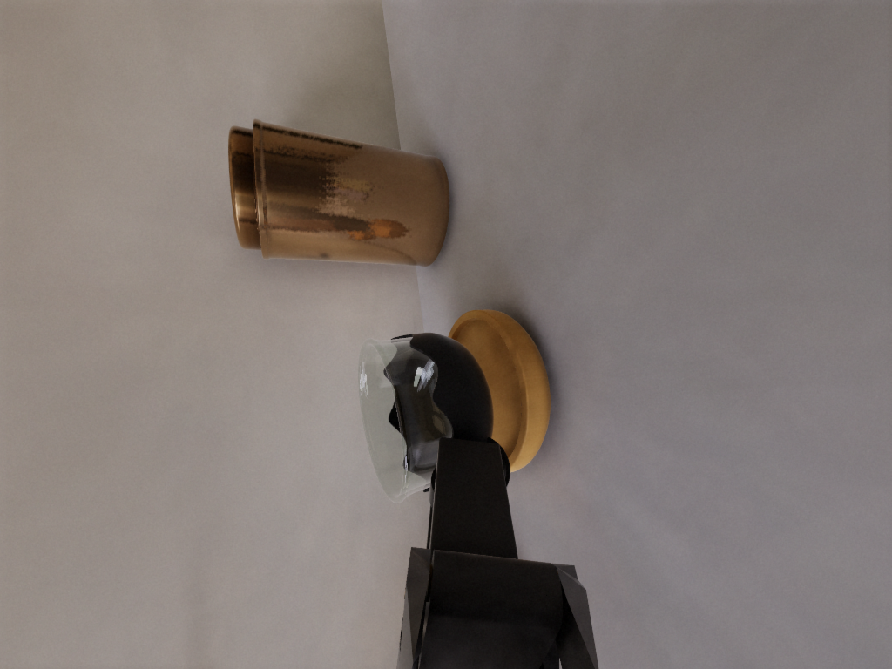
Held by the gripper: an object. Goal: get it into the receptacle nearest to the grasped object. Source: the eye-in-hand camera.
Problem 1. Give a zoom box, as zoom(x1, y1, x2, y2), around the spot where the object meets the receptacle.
zoom(310, 220, 660, 570)
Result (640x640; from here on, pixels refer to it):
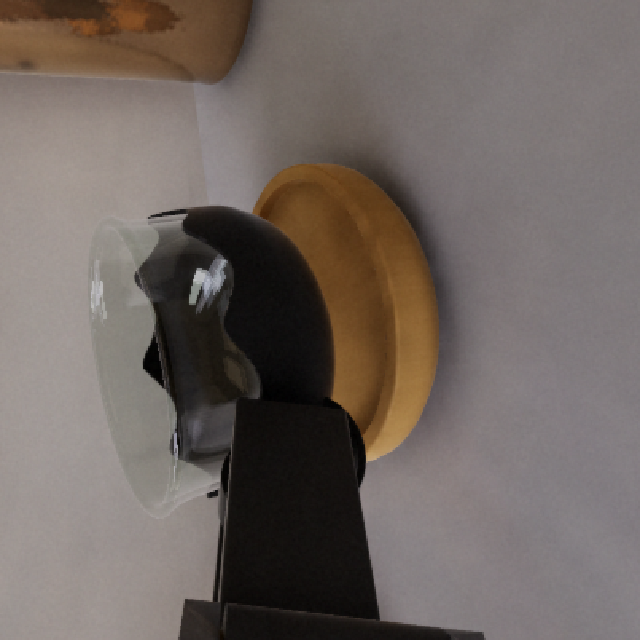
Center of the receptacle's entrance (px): (302, 311)
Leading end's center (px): (283, 325)
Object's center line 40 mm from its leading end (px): (151, 356)
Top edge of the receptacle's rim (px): (283, 183)
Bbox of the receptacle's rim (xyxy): [246, 180, 384, 452]
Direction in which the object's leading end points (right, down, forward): [0.89, -0.12, 0.44]
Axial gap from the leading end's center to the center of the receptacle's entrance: 12.2 mm
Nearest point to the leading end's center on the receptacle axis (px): (268, 316)
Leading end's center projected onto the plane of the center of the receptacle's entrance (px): (319, 320)
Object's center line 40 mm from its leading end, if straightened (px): (150, 344)

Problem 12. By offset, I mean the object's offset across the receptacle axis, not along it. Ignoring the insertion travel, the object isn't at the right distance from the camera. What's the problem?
It's too close to the camera.

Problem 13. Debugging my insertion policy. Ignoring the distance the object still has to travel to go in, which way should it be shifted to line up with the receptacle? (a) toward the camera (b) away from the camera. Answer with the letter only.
b

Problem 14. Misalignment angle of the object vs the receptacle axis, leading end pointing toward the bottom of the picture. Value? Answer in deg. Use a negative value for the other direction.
-4

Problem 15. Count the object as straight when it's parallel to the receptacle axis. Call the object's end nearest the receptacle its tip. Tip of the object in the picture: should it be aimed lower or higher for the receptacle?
lower
